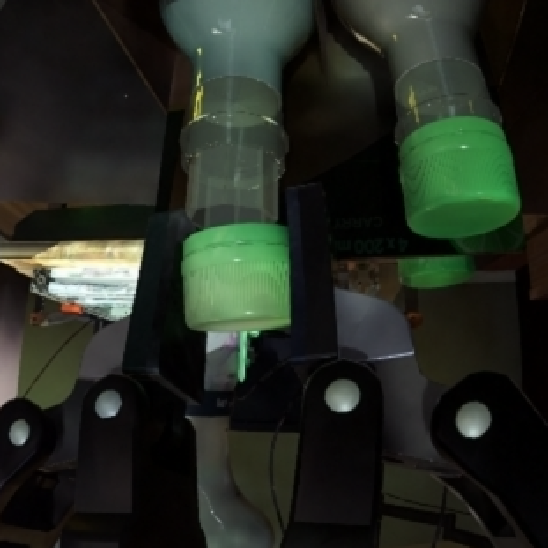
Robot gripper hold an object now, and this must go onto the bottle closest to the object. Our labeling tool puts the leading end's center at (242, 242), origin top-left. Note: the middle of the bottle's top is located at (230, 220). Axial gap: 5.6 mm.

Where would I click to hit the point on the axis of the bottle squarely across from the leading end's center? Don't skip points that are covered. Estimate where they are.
(229, 244)

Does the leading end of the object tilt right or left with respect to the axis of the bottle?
Left

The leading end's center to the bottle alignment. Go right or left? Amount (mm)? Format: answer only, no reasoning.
Left, 2.6 mm

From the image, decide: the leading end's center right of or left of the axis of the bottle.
Right

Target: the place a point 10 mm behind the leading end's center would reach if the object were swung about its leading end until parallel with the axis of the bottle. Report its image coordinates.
(240, 288)

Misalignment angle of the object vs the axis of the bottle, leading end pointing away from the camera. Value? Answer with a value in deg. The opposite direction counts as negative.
-1

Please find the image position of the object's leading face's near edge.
(244, 222)

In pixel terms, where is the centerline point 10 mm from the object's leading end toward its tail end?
(245, 288)

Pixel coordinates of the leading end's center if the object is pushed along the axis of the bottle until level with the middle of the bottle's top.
(243, 217)

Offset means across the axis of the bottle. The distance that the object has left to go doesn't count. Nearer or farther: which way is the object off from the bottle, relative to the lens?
Nearer

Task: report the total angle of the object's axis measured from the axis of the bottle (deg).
6 deg
